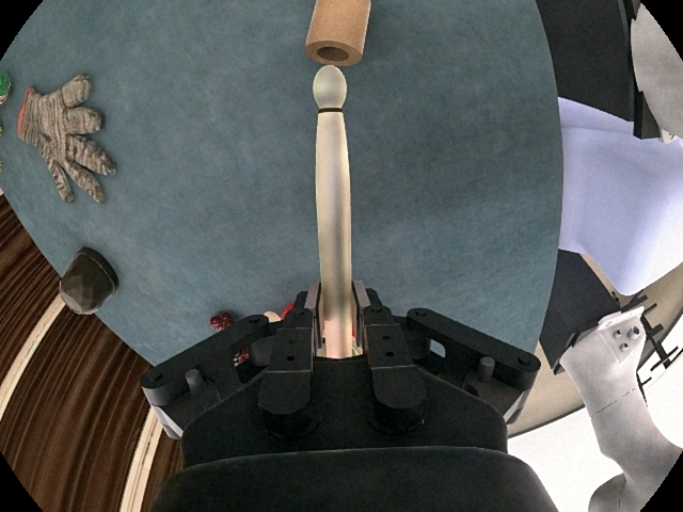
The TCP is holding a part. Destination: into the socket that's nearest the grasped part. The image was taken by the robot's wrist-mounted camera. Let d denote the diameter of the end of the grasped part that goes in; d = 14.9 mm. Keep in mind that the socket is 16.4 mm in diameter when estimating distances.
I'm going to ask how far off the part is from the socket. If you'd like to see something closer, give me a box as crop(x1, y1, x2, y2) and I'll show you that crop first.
crop(210, 0, 440, 230)
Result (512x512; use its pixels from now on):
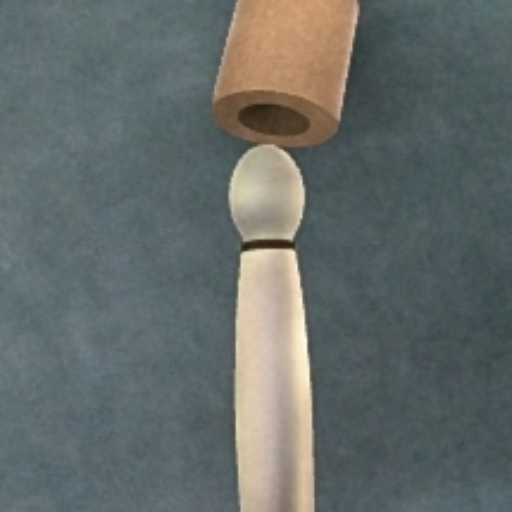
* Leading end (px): (265, 145)
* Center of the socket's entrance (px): (273, 120)
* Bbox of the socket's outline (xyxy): [237, 103, 310, 136]
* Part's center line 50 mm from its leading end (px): (272, 377)
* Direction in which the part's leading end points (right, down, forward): [-0.03, -0.91, -0.41]
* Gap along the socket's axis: 12.2 mm
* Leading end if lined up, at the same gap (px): (264, 165)
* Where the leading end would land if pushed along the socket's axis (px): (274, 98)
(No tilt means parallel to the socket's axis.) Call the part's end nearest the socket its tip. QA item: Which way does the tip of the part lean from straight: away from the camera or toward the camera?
The tip leans 9° toward the camera.
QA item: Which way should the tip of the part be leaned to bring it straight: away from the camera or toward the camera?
The tip should be leaned 9° away from the camera.
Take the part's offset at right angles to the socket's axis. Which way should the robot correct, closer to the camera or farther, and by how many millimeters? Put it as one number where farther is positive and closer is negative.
+10.9 mm
